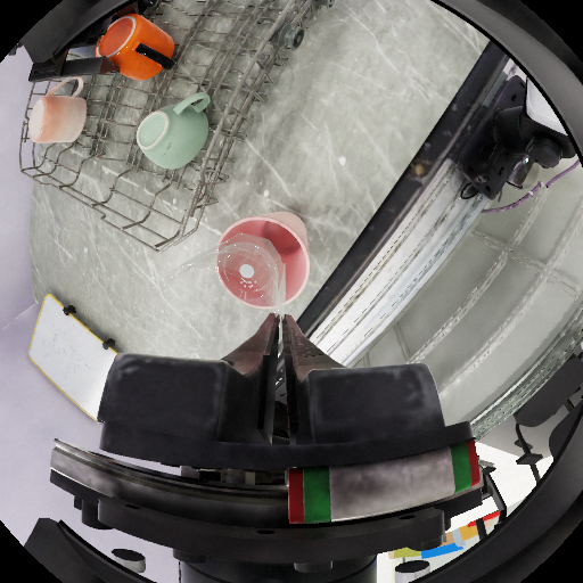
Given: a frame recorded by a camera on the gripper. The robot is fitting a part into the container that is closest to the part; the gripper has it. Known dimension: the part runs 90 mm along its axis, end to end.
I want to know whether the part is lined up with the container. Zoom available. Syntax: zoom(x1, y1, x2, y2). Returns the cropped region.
zoom(140, 200, 310, 370)
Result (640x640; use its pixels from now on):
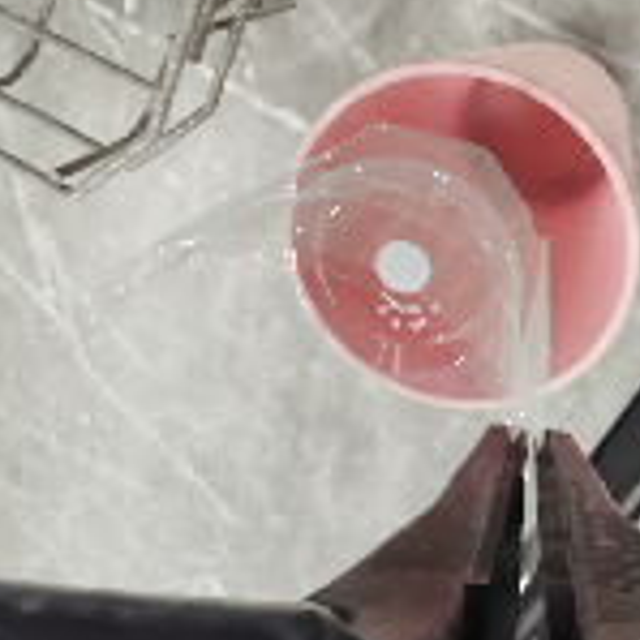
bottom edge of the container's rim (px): (461, 400)
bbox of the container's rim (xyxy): [292, 73, 627, 400]
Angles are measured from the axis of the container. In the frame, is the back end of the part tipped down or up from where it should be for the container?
down
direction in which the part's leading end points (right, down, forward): [0.08, -0.47, 0.88]
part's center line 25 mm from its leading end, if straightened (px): (375, 298)
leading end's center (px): (409, 256)
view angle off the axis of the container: 25°
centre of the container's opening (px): (452, 246)
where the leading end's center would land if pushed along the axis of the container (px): (413, 251)
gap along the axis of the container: 3.2 mm
